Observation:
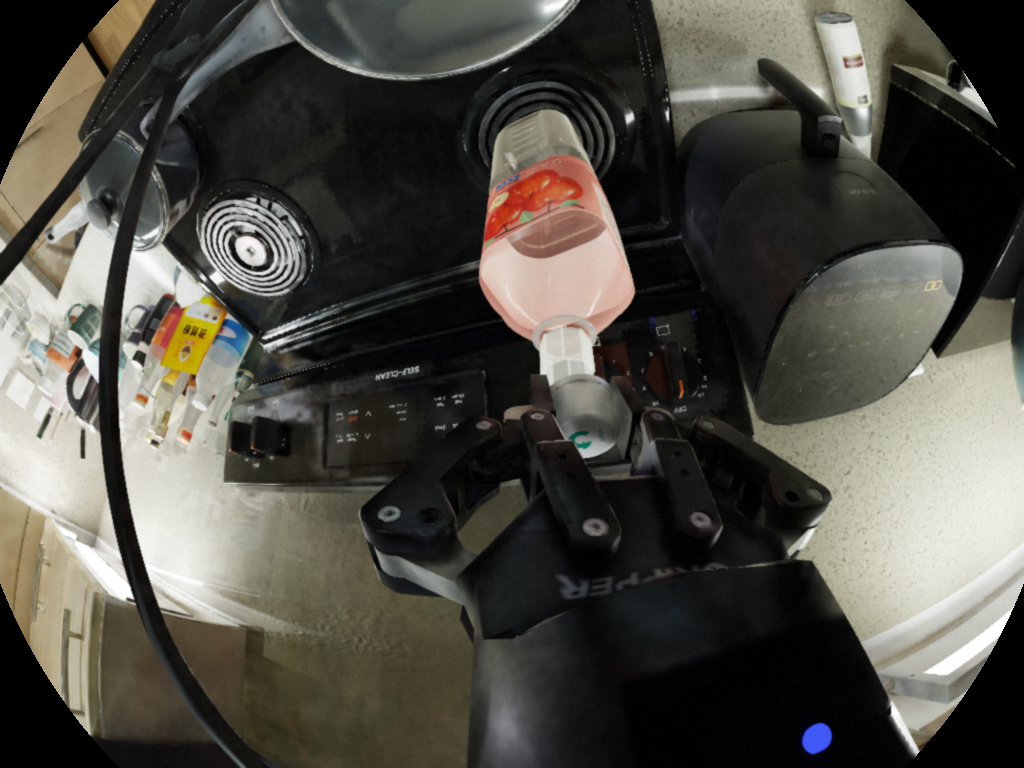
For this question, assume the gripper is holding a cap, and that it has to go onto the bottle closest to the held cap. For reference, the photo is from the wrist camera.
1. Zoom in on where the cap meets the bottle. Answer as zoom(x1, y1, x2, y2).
zoom(490, 350, 630, 490)
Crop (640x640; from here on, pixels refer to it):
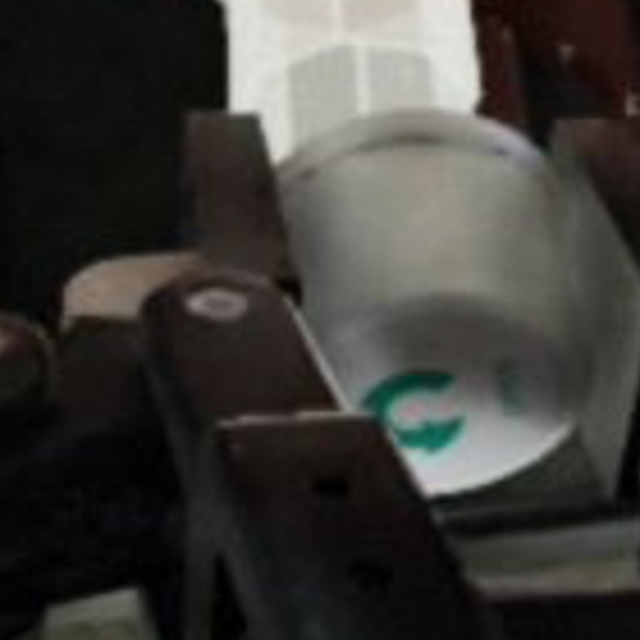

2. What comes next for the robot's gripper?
Swing the cap's back end 2.9° left and 11.8° away from the camera, pivoting on its leading end. Shift the cap 0.0043 m left. Then guide it straight on.

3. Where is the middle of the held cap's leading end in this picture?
(405, 220)

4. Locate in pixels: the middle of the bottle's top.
(353, 112)

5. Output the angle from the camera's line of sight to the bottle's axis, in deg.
55.3°

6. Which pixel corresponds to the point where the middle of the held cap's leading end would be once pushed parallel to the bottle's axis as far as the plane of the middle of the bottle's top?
(394, 106)

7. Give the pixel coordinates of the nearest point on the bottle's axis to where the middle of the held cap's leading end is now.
(363, 226)
